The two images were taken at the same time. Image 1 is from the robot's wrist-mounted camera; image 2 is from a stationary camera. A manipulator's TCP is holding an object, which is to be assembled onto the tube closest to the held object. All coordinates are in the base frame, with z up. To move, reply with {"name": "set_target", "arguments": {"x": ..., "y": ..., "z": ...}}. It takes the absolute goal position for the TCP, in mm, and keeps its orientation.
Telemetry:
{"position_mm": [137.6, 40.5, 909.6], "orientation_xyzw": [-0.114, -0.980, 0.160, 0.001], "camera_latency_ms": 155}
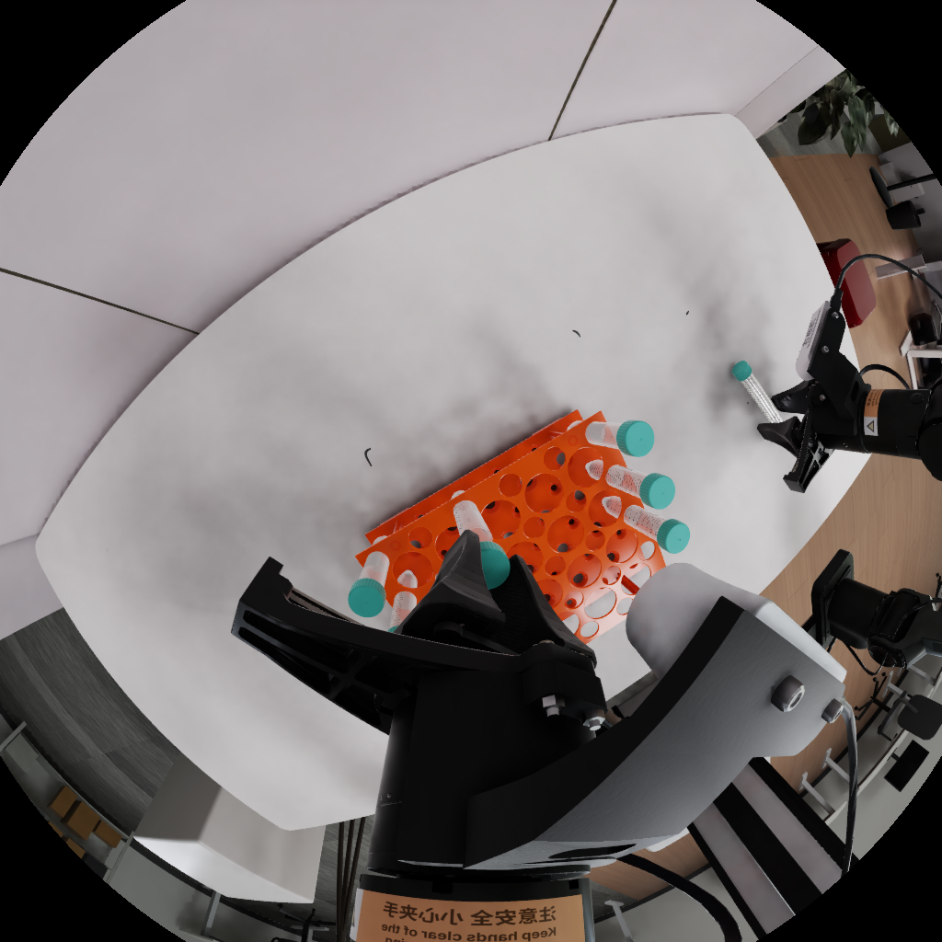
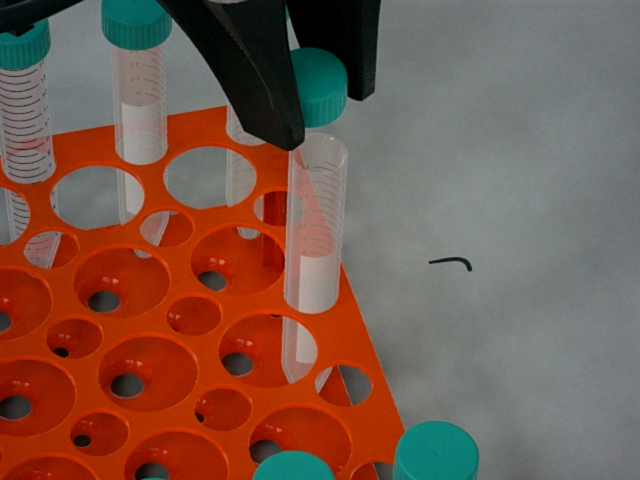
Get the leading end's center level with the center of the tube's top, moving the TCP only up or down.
{"name": "set_target", "arguments": {"x": 137.6, "y": 40.5, "z": 888.6}}
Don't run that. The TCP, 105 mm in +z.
{"name": "set_target", "arguments": {"x": 137.6, "y": 40.5, "z": 1014.6}}
